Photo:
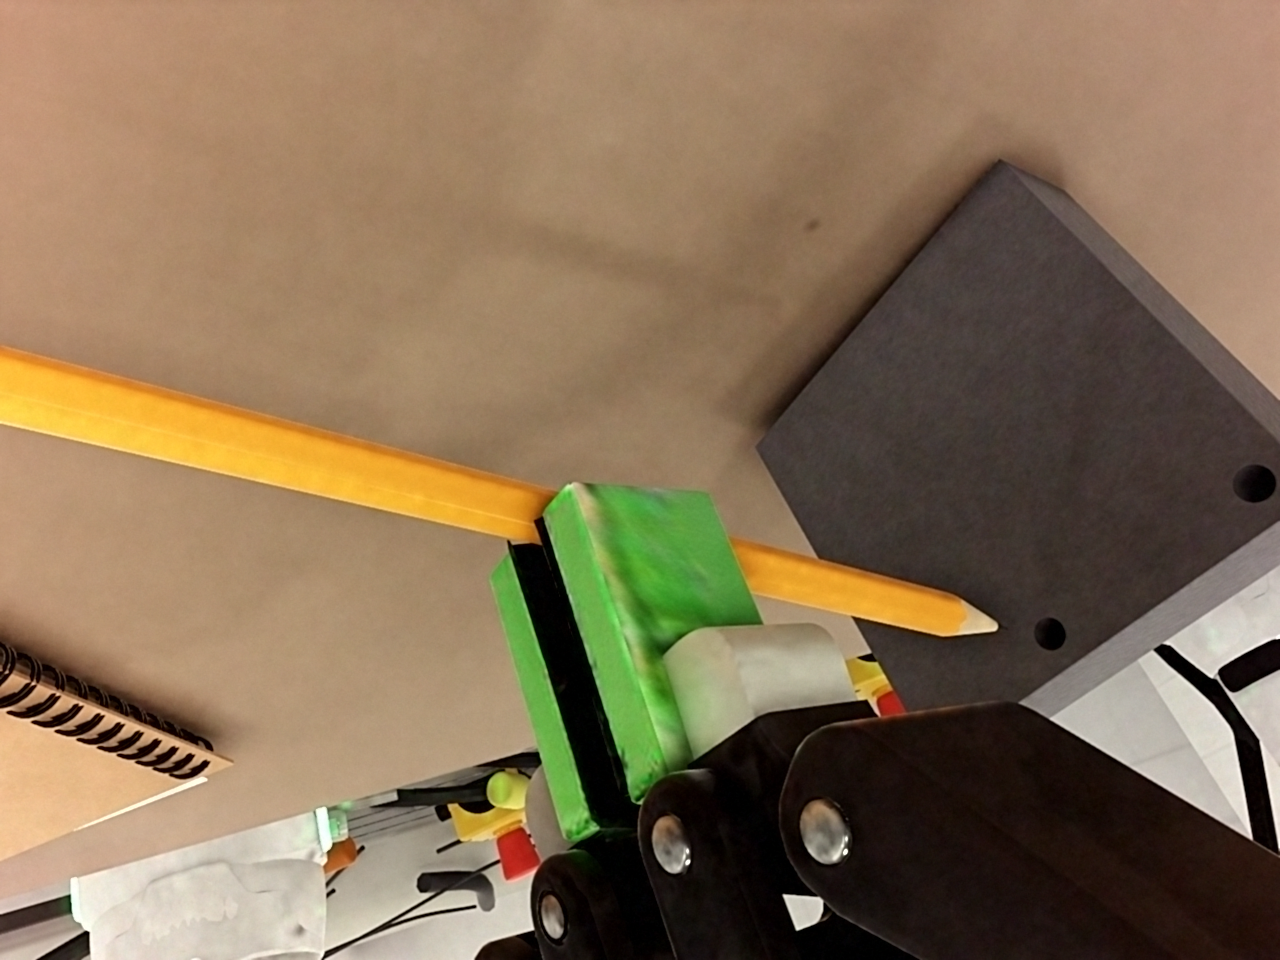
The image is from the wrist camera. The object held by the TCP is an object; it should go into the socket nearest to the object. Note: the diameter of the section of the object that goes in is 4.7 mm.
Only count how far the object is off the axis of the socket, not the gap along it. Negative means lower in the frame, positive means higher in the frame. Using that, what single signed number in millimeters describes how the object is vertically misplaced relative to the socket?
+1.2 mm

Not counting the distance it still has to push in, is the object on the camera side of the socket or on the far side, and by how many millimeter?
On the far side, 3.6 mm.

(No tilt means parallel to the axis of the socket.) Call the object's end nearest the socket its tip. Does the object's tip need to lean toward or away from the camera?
It needs to lean away from the camera.

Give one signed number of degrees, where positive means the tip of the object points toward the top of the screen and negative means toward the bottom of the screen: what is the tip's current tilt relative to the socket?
-11

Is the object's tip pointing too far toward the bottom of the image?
Yes
